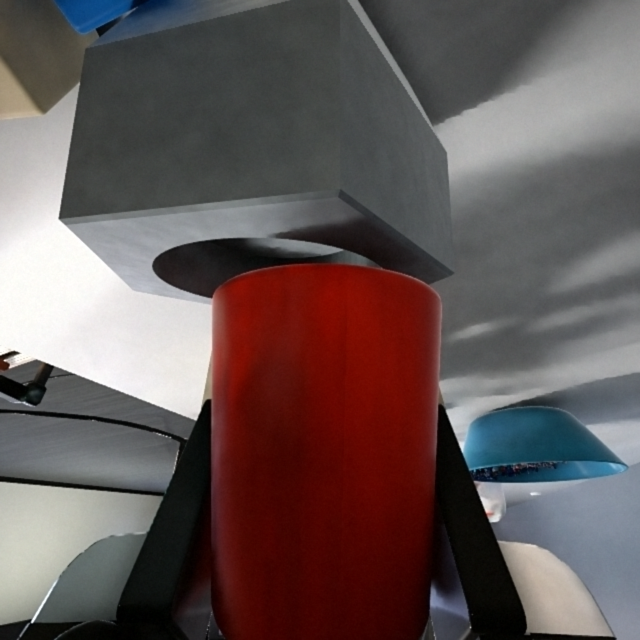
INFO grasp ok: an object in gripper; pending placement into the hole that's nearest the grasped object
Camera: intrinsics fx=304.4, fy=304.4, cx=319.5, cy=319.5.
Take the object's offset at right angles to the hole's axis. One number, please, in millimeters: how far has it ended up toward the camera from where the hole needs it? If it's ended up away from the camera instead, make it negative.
+7.3 mm
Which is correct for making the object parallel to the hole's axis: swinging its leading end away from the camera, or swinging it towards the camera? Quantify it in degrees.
towards, 3.8 deg
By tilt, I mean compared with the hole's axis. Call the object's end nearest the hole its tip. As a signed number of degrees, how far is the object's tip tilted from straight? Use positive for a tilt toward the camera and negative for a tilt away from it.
-3.8°
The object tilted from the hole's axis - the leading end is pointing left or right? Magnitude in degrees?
right, 1.2 deg
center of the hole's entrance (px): (275, 284)
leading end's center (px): (326, 304)
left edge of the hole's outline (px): (163, 281)
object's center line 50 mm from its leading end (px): (320, 566)
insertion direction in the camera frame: [0.01, -0.99, 0.16]
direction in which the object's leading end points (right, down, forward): [0.02, -0.97, 0.23]
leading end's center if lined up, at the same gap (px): (274, 309)
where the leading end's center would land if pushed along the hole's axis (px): (326, 276)
